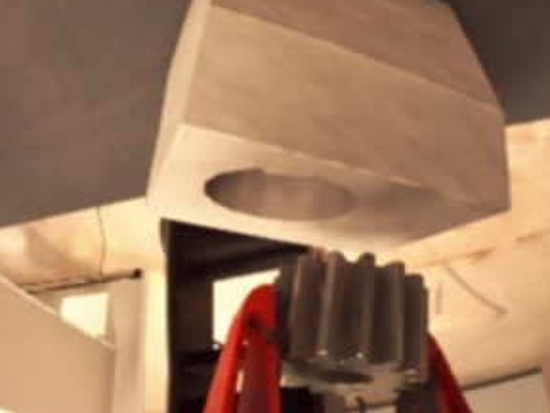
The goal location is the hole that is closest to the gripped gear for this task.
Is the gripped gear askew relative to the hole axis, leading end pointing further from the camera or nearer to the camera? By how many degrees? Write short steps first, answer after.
If it were straight, the gripped gear would be seen about 82° from end-on
It's seen about 65° from end-on
Its tail end leans 82 - 65 = 17° nearer to the camera, so its leading end points further from the camera
So: Further, 17°
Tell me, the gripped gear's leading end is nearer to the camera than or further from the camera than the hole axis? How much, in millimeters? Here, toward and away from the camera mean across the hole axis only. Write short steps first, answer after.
Leading end at (351, 288), hole at (280, 199)
Gap along the axis ≈ 22.4 mm
Pushed straight in, it lands at (355, 209)
Its miss has a component of 5.3 px further from the camera
Scale that way ≈ 1.12 px/mm
Offset = 5.3 / 1.12 = 4.7 mm
So: Further, 4.7 mm
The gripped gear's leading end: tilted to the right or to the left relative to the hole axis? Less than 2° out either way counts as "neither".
Right
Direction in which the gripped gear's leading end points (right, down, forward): [0.10, -0.80, 0.59]
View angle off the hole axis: 72°
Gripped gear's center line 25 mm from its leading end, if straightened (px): (345, 380)
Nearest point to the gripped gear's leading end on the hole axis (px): (272, 279)
